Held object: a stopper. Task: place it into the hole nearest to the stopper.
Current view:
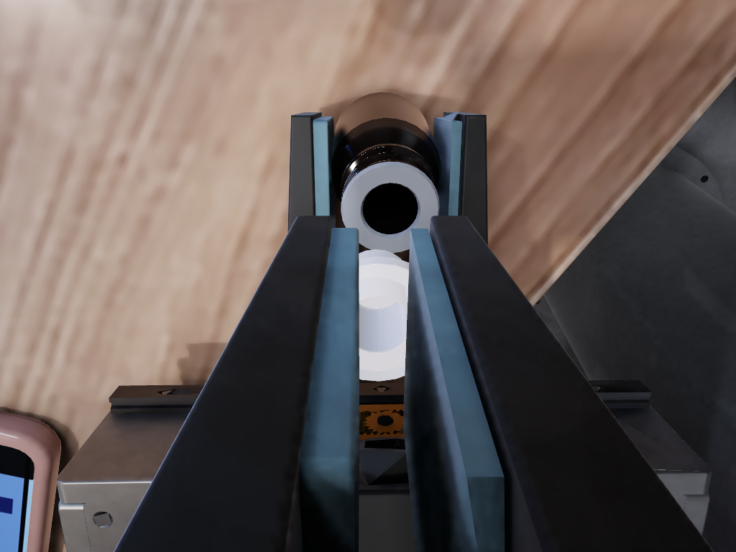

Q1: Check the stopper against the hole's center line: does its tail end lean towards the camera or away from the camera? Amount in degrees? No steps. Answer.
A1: towards, 4°
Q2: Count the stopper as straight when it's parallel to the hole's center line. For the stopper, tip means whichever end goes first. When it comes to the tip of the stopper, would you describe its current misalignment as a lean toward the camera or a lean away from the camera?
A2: Away
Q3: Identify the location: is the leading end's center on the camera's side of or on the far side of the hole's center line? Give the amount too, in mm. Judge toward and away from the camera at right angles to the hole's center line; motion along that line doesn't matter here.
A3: camera's side, 3.1 mm
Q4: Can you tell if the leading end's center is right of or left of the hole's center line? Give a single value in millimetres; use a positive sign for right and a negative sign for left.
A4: -3.6
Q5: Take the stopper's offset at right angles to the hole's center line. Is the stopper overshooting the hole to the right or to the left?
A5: left
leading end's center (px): (375, 280)
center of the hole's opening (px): (390, 211)
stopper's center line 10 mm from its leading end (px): (377, 316)
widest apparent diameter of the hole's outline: 57 px
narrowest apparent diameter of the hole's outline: 52 px
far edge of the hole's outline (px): (392, 236)
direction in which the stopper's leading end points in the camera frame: [-0.01, -0.44, 0.90]
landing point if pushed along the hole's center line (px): (370, 198)
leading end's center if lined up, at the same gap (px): (401, 296)
